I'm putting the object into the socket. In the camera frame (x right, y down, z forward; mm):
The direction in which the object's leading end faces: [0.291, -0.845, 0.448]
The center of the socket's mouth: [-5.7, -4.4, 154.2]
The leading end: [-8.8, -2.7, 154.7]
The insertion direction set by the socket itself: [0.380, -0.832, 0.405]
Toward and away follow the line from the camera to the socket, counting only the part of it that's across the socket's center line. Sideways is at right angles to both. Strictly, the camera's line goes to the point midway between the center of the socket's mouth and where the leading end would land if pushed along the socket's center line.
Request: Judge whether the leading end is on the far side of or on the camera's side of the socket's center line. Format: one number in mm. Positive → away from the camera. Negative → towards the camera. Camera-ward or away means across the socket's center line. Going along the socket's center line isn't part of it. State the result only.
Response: 1.7
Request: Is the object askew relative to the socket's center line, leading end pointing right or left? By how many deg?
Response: left, 5 deg
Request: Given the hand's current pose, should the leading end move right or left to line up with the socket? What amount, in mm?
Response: right, 2.0 mm
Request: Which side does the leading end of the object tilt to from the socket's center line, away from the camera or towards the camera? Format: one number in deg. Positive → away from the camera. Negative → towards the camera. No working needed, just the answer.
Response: 3
